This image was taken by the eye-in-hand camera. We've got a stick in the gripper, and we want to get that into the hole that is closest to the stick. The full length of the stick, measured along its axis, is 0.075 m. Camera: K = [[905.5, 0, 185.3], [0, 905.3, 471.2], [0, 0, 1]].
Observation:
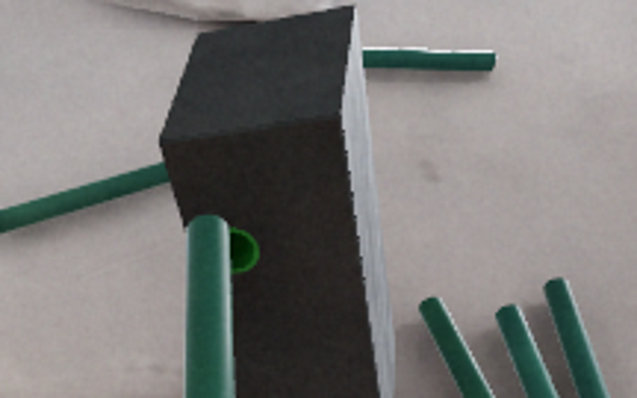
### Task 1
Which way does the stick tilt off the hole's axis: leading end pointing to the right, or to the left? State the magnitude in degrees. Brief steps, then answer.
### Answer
Leading end at (207, 230)
20 mm back along its center line: (208, 350)
If it were straight, that would be at (176, 345)
The difference has a component of 32.3 px to the right
At about 9.68 px/mm, that's 32.3 / 9.68 = 3.3 mm
Its back end leans asin(3.3 / 20) = 9° that way, so its leading end points to the left
Answer: left, 9°

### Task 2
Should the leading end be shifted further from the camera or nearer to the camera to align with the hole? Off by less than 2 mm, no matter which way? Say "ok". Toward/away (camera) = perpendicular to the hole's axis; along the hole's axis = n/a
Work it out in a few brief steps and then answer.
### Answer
Leading end at (207, 230), hole at (232, 251)
Gap along the axis ≈ 13.3 mm
Pushed straight in, it lands at (224, 167)
Its miss has a component of 78.6 px nearer to the camera
Scale that way ≈ 6.48 px/mm
Offset = 78.6 / 6.48 = 12.1 mm
Answer: further
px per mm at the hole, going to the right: 7.3
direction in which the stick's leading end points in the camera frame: [0.01, -0.79, 0.62]
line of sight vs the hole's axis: 37°
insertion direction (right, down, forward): [0.18, -0.76, 0.63]
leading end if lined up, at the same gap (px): (217, 314)
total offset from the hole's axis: 12.7 mm
